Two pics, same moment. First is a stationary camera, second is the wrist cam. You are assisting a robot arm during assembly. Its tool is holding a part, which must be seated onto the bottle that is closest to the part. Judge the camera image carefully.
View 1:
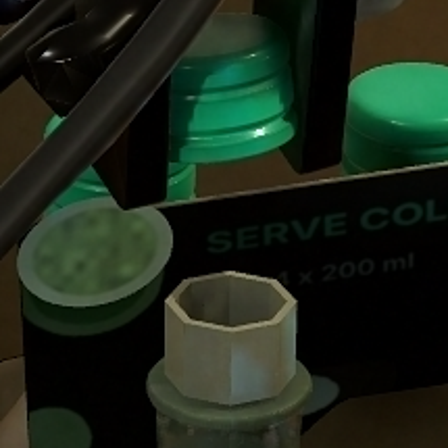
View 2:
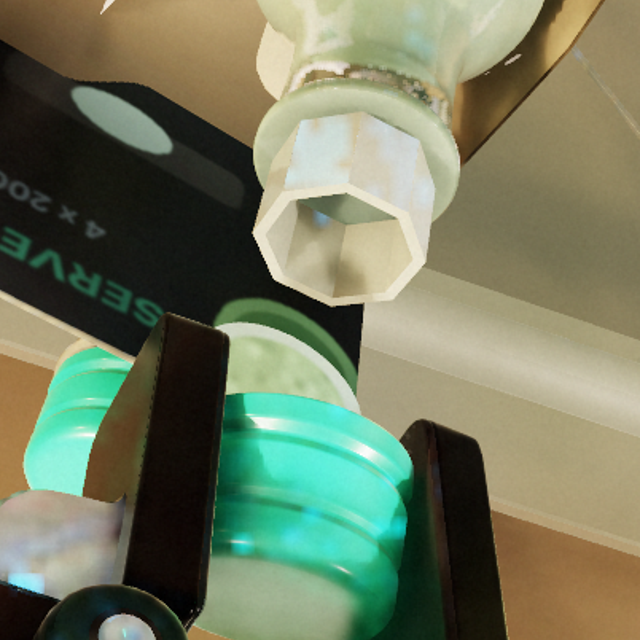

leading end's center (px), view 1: [215, 136]
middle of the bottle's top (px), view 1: [231, 301]
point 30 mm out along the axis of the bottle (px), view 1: [233, 130]
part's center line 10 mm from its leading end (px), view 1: [209, 76]
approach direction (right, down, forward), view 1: [-0.05, 0.89, 0.44]
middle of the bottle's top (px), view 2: [339, 247]
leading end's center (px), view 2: [294, 454]
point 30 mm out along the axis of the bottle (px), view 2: [298, 450]
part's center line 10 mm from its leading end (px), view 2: [276, 541]
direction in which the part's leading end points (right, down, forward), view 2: [0.15, -0.76, 0.63]
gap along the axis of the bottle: 27.3 mm
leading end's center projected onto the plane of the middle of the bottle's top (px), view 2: [331, 272]
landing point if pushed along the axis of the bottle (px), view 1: [213, 290]
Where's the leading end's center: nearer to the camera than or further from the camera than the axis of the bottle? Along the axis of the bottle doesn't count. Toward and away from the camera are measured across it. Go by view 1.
further
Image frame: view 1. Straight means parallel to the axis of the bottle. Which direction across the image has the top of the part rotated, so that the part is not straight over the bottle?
Left
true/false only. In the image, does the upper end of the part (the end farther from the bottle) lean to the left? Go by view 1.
true
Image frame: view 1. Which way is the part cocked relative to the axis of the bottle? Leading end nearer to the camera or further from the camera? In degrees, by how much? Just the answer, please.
6° nearer
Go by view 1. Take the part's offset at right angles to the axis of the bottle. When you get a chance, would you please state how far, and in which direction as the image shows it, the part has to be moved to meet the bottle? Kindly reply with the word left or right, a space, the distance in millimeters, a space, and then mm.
right 2.8 mm
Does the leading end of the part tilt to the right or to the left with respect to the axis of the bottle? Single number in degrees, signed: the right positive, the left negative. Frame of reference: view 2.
0
